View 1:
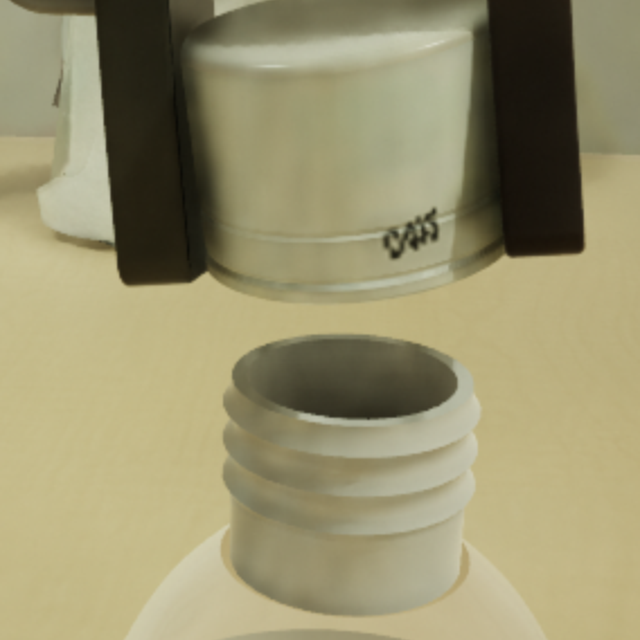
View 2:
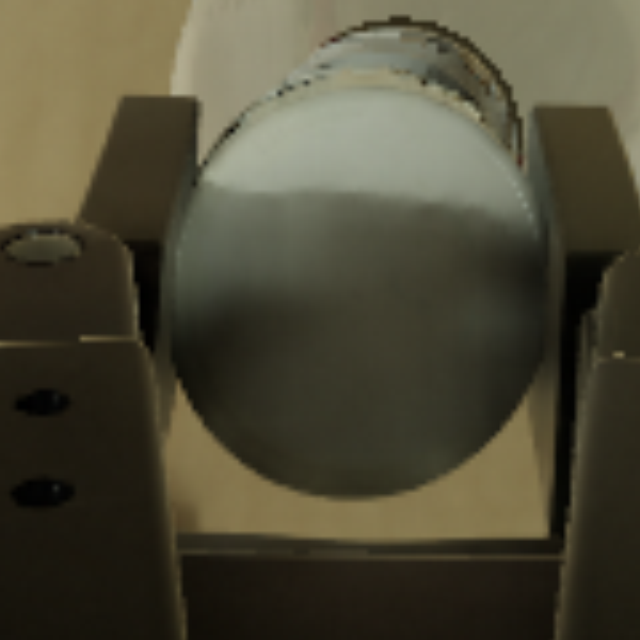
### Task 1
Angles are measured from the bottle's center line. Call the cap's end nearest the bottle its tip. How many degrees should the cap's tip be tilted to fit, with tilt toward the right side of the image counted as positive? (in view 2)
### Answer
8°
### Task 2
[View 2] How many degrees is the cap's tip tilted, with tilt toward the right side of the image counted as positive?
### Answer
-8°
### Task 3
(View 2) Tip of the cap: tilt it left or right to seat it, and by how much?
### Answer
Right by 8°
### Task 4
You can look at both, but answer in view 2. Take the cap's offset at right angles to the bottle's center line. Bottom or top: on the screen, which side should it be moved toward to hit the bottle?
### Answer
top
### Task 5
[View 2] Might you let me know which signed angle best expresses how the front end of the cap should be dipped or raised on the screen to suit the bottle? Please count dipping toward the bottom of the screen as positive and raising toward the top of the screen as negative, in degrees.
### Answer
-5°
